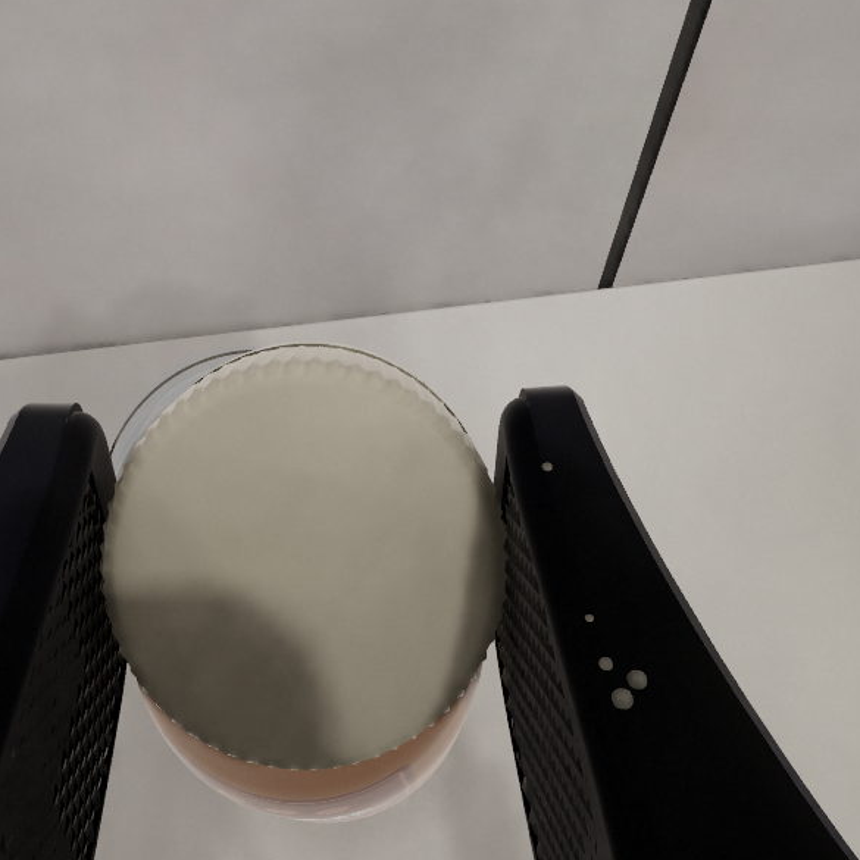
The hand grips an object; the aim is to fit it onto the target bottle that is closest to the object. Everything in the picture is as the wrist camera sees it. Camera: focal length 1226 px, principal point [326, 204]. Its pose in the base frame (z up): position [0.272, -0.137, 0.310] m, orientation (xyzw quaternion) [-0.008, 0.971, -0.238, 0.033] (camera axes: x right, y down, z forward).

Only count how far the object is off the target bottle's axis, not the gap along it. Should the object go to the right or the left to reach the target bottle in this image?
The left
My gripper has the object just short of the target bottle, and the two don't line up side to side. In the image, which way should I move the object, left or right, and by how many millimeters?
Left, 7.8 mm
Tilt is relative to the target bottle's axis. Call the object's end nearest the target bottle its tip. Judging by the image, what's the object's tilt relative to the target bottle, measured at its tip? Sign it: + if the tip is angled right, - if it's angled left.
-1.9°
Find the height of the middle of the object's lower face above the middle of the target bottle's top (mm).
9.2 mm
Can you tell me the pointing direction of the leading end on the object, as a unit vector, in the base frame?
[0.05, -0.42, -0.90]
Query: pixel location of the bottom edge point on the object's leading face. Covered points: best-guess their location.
[312, 704]
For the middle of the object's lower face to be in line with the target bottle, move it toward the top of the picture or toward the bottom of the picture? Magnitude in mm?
up, 7.7 mm
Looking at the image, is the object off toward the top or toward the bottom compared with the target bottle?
It's off toward the bottom of the image.
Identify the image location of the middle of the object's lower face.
[310, 521]
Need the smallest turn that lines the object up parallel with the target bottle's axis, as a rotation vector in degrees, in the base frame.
[25, 3, 0]
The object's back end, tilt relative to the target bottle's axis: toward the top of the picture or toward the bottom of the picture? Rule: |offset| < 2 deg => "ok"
down
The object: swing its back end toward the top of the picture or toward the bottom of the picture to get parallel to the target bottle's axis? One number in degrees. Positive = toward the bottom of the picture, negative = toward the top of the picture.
-25.1
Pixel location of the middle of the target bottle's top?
[237, 466]
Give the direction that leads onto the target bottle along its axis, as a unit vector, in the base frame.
[0.00, 0.00, -1.00]
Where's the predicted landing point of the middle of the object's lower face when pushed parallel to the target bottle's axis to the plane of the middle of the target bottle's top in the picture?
[317, 544]
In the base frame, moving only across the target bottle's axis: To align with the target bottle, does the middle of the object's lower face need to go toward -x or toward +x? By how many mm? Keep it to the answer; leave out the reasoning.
+x, 8.1 mm
